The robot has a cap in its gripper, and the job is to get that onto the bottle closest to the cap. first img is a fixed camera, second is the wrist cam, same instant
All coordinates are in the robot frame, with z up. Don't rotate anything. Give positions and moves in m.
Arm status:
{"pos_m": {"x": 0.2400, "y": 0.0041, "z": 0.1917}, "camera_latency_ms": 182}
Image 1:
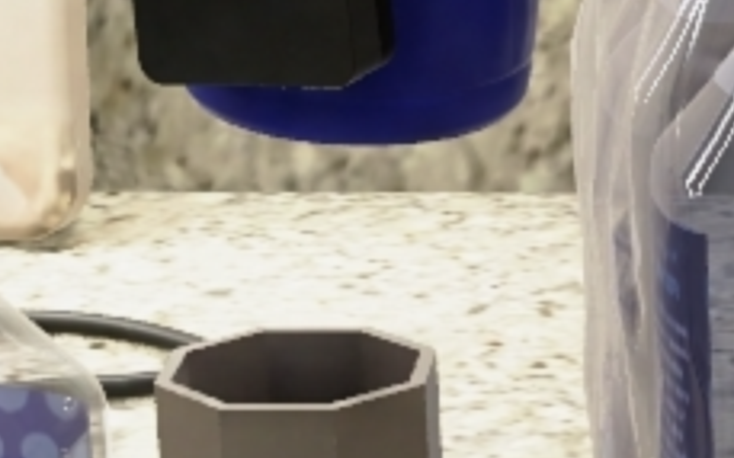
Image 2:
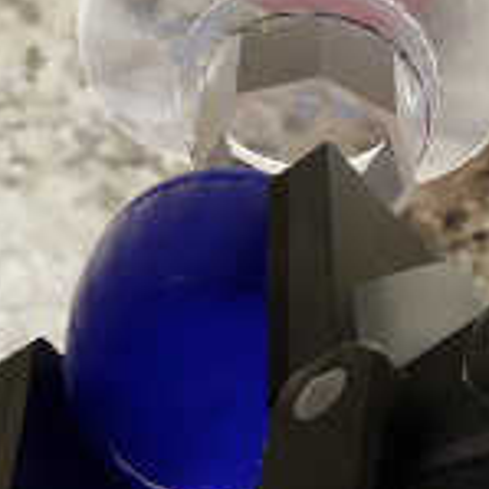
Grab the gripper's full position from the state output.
{"x": 0.2400, "y": 0.0041, "z": 0.1917}
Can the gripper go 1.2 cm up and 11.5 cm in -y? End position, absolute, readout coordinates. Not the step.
{"x": 0.2400, "y": -0.1109, "z": 0.2037}
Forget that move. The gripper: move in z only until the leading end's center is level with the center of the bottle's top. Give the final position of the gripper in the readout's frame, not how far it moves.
{"x": 0.2400, "y": 0.0041, "z": 0.1666}
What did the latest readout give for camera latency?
182 ms
